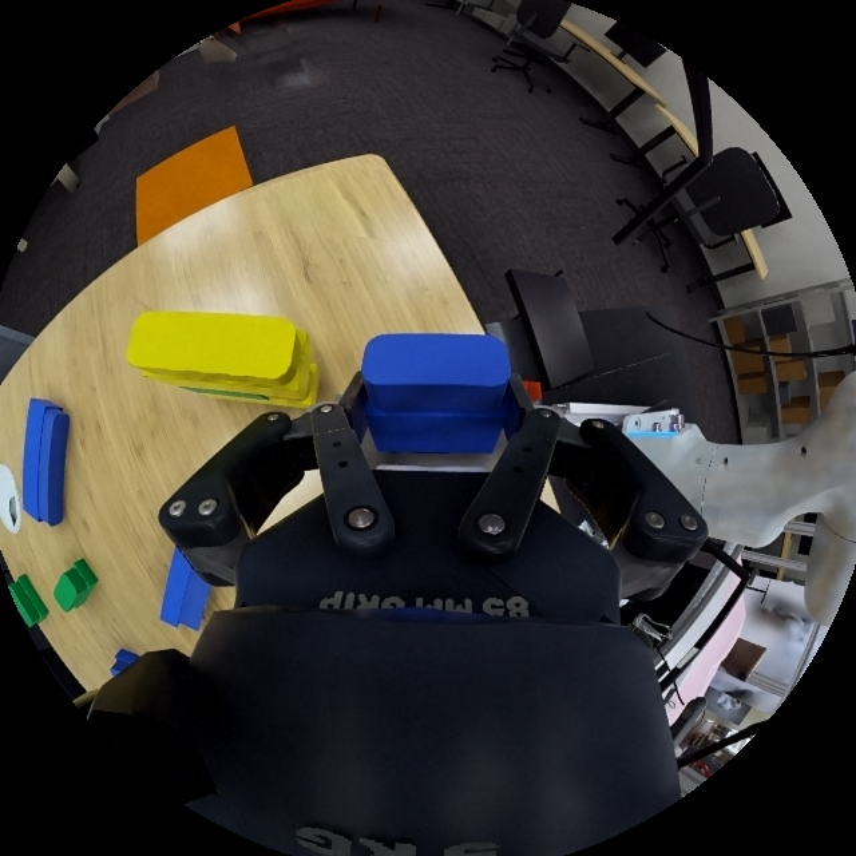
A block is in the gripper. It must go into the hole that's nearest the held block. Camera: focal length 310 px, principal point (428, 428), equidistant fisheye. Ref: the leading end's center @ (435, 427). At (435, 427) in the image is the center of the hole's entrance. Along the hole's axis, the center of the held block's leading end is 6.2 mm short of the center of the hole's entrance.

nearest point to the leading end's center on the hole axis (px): (435, 421)
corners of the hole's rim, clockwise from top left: (381, 403), (488, 405), (493, 454), (376, 452)
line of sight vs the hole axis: 32 deg
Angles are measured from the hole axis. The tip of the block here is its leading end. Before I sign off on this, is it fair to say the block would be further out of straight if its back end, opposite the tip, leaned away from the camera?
No
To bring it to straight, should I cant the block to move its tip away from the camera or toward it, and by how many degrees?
Tip toward the camera, 3°
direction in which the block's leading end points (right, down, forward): [0.02, 0.48, 0.88]
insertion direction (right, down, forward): [0.00, 0.53, 0.85]
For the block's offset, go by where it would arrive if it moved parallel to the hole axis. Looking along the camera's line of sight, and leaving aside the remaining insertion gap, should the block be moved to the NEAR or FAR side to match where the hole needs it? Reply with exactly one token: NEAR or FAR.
FAR
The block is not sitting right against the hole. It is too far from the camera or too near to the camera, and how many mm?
Too near to the camera, by 4 mm.
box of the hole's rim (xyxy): [376, 403, 493, 454]
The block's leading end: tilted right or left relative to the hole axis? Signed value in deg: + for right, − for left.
1
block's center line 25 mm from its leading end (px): (435, 402)
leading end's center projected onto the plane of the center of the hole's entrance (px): (435, 432)
